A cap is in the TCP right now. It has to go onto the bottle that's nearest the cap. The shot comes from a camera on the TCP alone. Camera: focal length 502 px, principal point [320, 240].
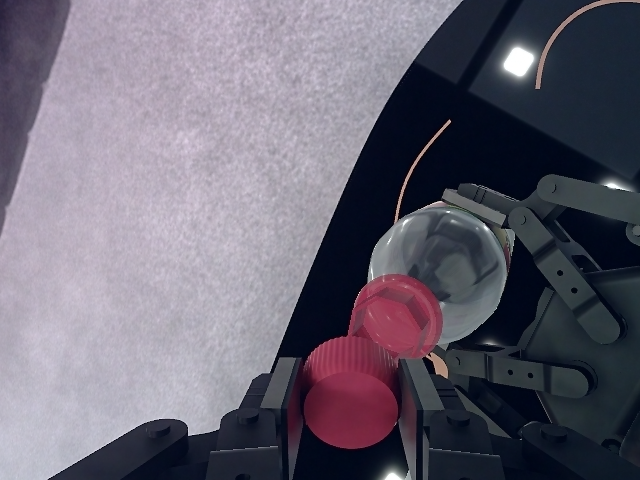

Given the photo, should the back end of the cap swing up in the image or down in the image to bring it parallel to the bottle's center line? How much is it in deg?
Up, 11°

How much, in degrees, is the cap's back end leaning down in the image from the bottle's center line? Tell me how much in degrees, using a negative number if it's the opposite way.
11

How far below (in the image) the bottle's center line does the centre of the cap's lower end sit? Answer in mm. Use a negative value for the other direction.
12.8

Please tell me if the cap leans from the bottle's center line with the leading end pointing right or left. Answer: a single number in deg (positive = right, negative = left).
-19

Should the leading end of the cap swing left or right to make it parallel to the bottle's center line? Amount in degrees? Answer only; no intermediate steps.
Right, 19°
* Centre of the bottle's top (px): [383, 333]
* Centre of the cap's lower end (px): [350, 377]
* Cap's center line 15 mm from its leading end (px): [350, 409]
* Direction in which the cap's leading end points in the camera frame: [0.05, -0.35, 0.94]
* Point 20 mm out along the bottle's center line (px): [364, 355]
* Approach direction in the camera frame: [0.39, -0.15, 0.91]
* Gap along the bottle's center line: 8.6 mm
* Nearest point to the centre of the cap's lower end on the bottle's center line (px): [376, 342]
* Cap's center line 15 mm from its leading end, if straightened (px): [333, 398]
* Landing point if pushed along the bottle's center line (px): [358, 367]
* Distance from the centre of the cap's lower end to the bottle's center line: 15.2 mm
